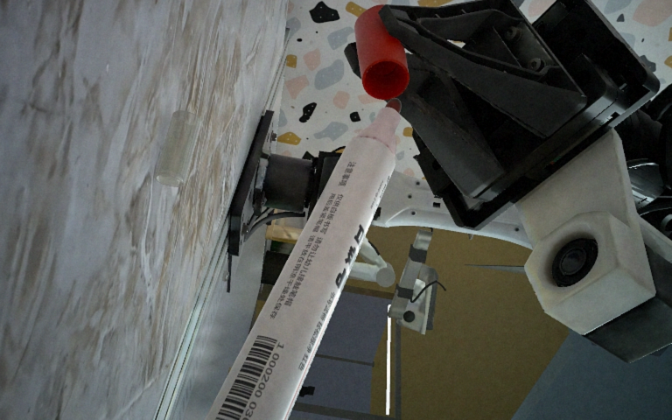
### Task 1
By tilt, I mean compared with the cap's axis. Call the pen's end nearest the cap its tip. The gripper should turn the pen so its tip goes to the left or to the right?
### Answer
So the tip goes to the left.

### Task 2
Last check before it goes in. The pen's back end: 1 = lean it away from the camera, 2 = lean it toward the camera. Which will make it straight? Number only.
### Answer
2

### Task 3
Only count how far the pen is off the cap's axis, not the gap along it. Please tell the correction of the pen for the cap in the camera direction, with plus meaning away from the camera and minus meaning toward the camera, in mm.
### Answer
-2.1 mm

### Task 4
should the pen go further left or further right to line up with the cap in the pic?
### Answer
further left

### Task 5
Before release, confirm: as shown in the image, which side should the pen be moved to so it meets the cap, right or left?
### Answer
Left
